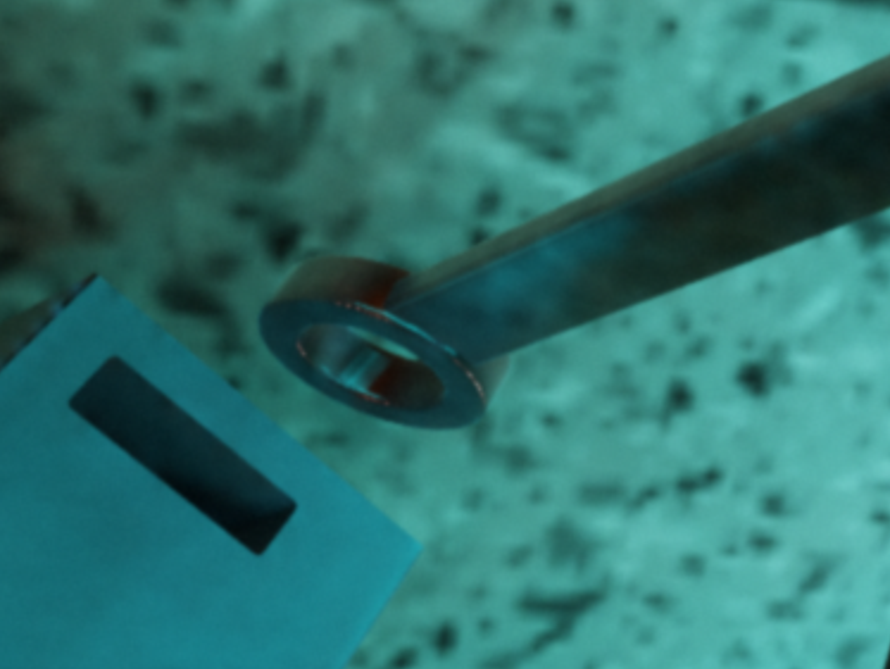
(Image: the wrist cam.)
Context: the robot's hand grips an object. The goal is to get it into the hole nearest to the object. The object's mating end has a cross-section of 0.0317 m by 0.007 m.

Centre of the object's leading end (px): (330, 368)
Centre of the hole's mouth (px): (187, 456)
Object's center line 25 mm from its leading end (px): (420, 330)
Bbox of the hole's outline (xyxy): [64, 352, 299, 558]
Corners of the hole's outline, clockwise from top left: (113, 352), (299, 504), (259, 558), (64, 403)
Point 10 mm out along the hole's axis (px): (228, 439)
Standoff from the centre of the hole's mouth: 7 mm
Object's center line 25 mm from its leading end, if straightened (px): (437, 323)
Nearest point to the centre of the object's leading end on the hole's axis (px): (214, 445)
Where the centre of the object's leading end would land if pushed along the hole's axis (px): (304, 379)

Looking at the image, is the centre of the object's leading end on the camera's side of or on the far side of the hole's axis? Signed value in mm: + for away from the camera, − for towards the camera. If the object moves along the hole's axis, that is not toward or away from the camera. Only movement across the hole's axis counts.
+17

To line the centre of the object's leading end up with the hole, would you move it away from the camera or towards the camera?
Towards

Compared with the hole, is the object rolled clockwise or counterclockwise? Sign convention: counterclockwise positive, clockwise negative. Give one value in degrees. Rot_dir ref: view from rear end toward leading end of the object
+7

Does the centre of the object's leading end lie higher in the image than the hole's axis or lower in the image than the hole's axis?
Higher

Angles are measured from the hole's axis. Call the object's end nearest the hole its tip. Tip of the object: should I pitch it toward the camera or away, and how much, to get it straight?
Toward, 5°

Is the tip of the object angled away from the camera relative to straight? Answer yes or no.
yes
